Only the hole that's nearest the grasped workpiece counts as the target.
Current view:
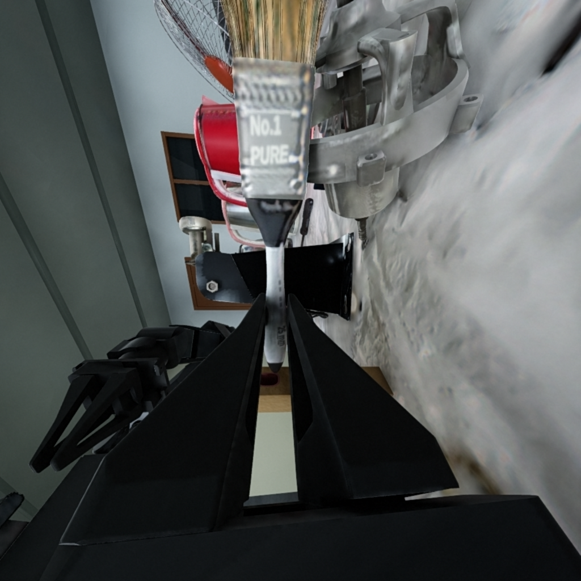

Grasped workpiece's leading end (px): (275, 371)
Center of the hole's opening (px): (268, 379)
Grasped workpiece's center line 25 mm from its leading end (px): (274, 346)
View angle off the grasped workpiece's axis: 35 degrees
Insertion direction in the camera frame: [-0.06, 0.86, 0.51]
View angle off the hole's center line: 33 degrees
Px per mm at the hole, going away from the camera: 1.3
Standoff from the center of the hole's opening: 3.6 mm
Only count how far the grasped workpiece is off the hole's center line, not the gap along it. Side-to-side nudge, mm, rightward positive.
-5.0 mm
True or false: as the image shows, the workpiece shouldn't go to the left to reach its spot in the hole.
False
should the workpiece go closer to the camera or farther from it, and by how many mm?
closer to the camera, 3.7 mm
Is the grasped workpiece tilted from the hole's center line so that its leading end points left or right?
Right
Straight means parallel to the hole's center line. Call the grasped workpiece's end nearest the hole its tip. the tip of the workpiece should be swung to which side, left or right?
left
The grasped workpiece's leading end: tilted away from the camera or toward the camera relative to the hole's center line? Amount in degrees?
0 degrees
